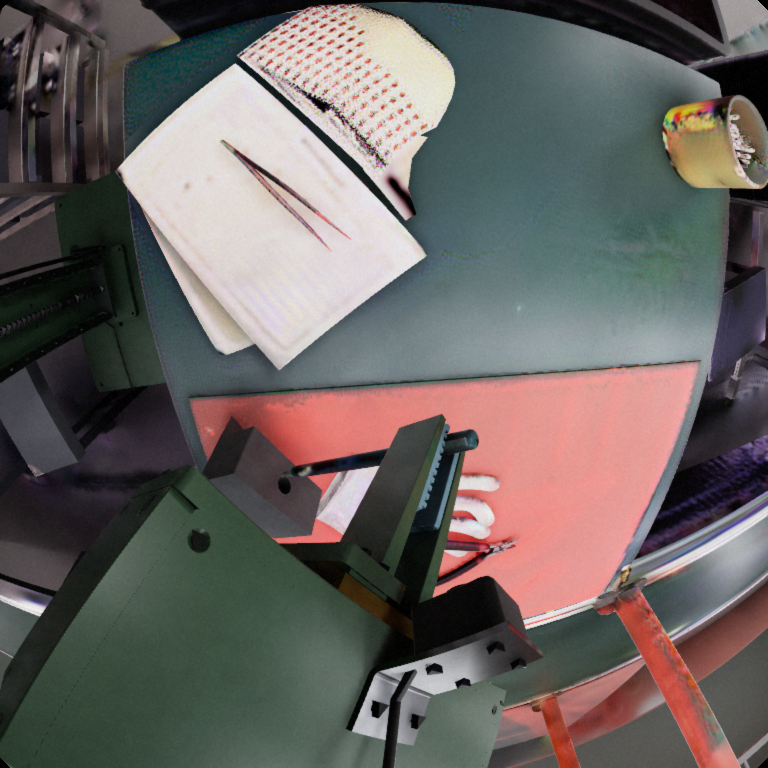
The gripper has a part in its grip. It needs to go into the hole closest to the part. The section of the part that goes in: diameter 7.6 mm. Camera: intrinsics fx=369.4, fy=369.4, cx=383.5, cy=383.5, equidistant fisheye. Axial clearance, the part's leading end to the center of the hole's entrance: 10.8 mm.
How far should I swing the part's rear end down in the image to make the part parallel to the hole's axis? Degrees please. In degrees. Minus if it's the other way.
-2.7

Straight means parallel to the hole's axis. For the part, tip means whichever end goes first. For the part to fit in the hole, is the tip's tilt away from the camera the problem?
Yes

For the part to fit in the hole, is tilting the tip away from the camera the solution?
No

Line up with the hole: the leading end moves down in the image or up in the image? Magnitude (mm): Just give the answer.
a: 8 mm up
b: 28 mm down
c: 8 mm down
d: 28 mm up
c

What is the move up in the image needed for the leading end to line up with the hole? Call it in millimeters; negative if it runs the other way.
-8

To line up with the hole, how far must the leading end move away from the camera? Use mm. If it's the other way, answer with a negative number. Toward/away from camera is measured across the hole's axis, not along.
+10

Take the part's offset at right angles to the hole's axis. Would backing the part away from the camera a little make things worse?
No
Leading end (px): (284, 473)
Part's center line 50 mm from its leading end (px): (331, 466)
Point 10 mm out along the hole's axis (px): (294, 483)
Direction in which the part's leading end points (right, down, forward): [-0.74, 0.26, 0.62]
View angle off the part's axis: 33.1 degrees
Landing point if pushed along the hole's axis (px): (272, 476)
